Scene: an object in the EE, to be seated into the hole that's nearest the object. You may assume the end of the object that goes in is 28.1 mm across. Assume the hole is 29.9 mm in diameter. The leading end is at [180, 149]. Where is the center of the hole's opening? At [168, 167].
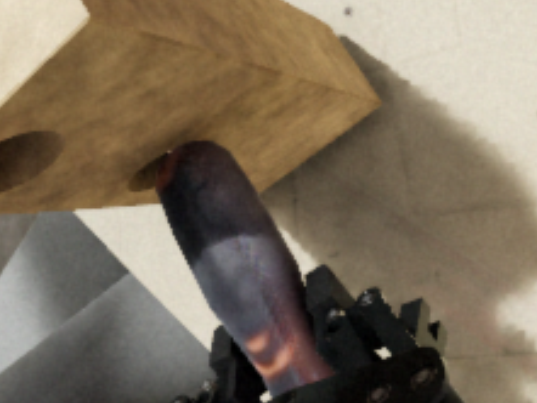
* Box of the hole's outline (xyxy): [127, 141, 209, 192]
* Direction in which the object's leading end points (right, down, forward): [-0.46, -0.81, 0.36]
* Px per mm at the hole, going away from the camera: 0.9
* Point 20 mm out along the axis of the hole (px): [198, 220]
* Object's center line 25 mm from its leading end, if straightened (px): [220, 219]
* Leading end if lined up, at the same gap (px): [170, 169]
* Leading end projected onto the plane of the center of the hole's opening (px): [178, 146]
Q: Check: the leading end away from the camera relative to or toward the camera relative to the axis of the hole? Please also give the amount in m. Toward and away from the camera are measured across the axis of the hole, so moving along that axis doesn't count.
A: Can't tell exactly from this view: somewhere between 0.021 m toward and 0.010 m toward. I'd look again from closer, or from another side.
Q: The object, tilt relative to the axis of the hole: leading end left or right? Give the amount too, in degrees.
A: Right, 0.6°
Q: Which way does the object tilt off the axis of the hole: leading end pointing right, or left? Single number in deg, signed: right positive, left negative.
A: 0.6
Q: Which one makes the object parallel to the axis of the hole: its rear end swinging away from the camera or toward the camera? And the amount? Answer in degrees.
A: Away, 0.8°
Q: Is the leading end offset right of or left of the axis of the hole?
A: Right
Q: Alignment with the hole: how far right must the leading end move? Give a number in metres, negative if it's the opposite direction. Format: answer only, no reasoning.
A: -0.006
